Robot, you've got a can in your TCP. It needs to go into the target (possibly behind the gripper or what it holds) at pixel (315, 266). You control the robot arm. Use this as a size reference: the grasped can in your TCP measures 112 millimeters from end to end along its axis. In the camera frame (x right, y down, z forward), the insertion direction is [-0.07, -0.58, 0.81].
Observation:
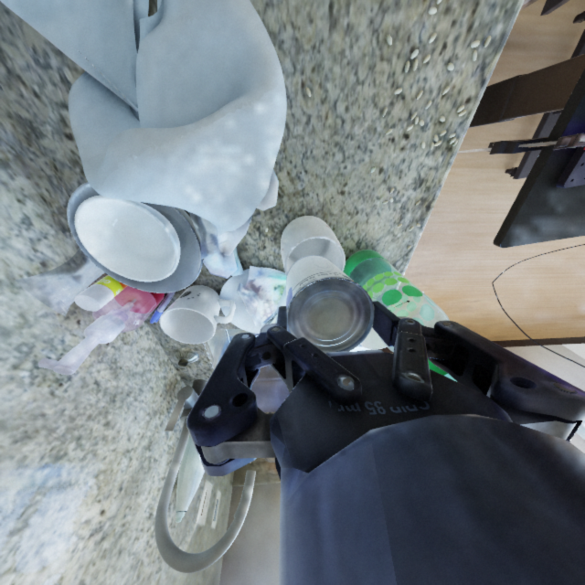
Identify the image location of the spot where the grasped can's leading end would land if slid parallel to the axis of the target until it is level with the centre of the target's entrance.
(310, 275)
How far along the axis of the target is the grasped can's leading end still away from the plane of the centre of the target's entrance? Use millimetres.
Unclear from this far: about 5 to 33 mm. A closer look would settle it.
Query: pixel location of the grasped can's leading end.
(312, 281)
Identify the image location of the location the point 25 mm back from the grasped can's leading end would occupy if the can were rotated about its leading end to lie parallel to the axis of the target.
(315, 291)
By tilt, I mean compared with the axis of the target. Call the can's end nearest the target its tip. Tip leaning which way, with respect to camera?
Away from the camera.
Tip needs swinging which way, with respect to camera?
Toward the camera.
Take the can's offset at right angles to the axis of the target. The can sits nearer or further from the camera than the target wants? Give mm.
Further, 13 mm.
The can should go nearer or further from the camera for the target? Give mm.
Nearer, 13 mm.
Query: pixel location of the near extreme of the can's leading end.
(303, 256)
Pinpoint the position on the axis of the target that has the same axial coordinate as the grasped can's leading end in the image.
(317, 271)
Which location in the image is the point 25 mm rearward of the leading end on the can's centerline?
(315, 287)
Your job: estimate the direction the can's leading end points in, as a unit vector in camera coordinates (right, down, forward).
[-0.03, -0.35, 0.94]
